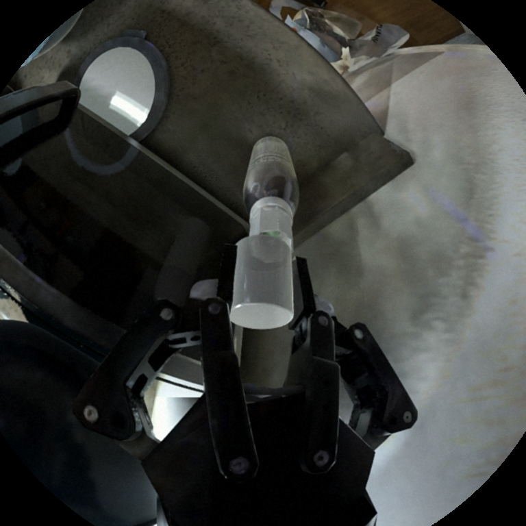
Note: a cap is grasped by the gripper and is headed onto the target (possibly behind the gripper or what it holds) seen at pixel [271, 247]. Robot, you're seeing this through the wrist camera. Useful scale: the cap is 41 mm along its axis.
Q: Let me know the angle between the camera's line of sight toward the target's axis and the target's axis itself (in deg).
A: 41
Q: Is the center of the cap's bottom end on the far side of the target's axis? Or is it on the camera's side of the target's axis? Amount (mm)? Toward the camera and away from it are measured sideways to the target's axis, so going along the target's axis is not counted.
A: 1 mm to the camera's side
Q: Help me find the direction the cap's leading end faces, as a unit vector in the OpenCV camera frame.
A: [0.02, -0.79, 0.61]
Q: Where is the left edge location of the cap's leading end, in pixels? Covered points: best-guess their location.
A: (232, 255)
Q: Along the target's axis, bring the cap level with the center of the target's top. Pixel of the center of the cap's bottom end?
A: (262, 245)
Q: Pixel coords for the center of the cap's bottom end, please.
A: (261, 255)
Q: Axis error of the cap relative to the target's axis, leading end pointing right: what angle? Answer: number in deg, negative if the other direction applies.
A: 0
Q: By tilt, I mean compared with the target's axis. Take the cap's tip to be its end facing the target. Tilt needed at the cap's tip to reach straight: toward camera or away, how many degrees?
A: Away, 7°
